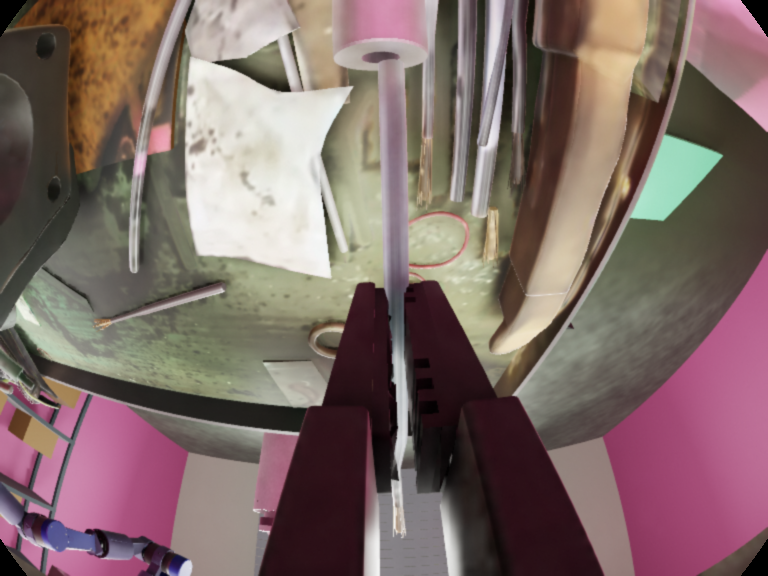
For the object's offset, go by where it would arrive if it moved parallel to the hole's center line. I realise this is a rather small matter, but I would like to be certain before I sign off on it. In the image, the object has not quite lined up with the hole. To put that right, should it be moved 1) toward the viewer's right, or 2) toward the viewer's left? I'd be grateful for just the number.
2
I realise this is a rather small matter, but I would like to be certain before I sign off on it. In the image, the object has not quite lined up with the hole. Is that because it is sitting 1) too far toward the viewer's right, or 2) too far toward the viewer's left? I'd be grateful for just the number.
1
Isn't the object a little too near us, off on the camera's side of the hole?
Yes
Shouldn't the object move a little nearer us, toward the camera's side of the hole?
No
